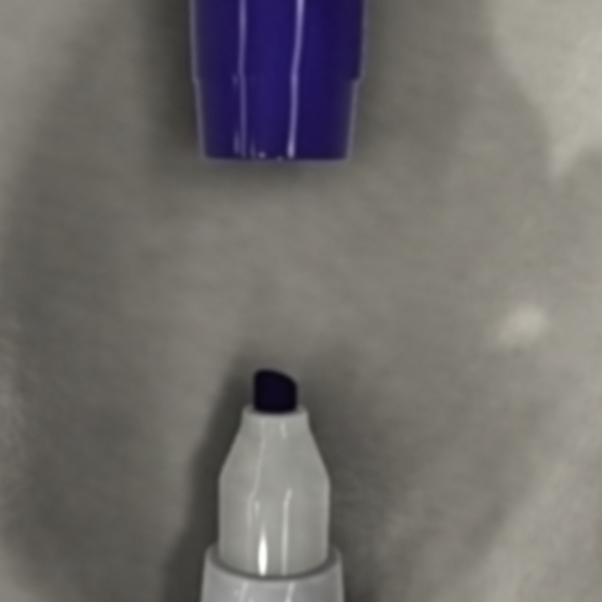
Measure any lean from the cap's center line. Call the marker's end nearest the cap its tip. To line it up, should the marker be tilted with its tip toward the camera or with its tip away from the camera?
Tilt it 4.3° with its tip toward the camera.
